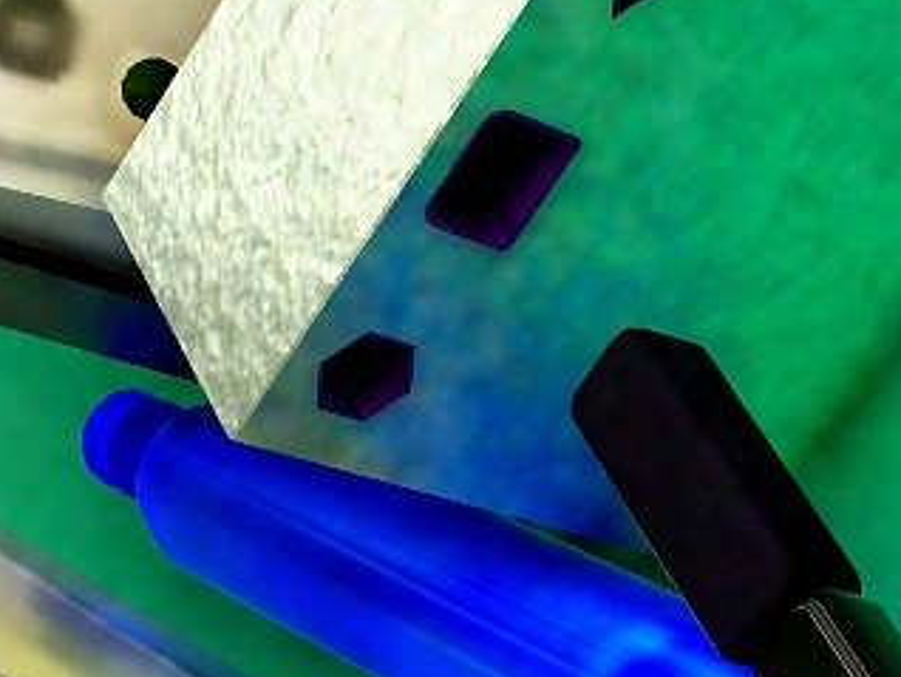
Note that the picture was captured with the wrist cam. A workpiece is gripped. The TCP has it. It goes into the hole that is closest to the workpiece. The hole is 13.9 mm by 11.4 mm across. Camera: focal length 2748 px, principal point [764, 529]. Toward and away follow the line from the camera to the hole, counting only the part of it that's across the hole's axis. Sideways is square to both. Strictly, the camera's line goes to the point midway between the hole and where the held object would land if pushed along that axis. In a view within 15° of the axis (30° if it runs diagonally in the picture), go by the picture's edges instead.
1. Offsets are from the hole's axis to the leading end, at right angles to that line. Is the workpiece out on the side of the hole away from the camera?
Yes

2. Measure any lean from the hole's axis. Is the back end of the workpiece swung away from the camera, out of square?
Yes

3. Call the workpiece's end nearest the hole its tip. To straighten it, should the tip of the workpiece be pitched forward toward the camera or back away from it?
The tip should be pitched back away from the camera.

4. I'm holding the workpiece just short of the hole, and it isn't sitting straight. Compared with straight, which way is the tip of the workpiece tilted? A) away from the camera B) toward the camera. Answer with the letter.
B
